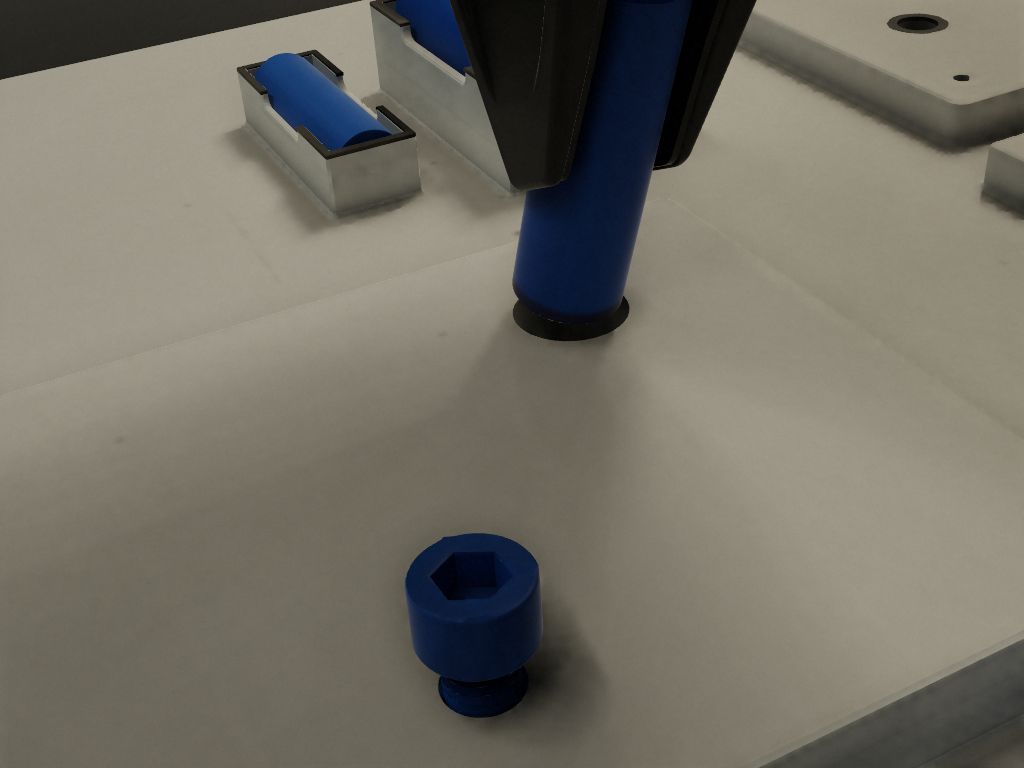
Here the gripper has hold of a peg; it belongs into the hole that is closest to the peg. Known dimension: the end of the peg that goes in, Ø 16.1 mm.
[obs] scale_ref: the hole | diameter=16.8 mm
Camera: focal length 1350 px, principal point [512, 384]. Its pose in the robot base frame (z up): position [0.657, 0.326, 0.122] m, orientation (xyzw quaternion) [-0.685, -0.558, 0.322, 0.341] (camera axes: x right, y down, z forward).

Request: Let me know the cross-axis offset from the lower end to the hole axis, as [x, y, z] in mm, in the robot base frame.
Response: [0.0, 0.4, 0.0]
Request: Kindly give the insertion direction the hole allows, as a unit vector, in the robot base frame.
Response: [0.00, 0.00, -1.00]
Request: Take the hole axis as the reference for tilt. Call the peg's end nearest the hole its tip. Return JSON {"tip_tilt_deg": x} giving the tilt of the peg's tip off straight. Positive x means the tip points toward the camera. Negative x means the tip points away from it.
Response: {"tip_tilt_deg": -9}
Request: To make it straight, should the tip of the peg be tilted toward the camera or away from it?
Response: The tip should be tilted 9° toward the camera.
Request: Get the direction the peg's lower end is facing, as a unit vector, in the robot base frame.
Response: [-0.18, -0.16, -0.97]
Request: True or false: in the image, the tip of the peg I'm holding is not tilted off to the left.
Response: False
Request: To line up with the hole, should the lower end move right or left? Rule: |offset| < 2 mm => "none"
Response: none
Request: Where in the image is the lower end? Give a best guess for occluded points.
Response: [566, 290]
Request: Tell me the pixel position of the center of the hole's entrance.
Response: [570, 309]
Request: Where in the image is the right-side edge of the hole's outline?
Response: [629, 306]
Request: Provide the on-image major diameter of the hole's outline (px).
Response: 115 px
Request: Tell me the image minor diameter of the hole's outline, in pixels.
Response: 59 px
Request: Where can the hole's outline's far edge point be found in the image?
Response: [569, 280]
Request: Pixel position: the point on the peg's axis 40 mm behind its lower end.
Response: [617, 42]
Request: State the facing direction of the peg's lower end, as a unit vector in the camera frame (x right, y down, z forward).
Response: [-0.13, 0.72, 0.68]
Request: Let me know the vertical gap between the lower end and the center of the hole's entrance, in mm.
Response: 3.2 mm
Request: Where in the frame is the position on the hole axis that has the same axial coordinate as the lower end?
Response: [570, 289]
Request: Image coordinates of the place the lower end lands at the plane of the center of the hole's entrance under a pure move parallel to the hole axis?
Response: [567, 309]
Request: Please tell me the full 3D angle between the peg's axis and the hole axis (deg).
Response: 14 deg
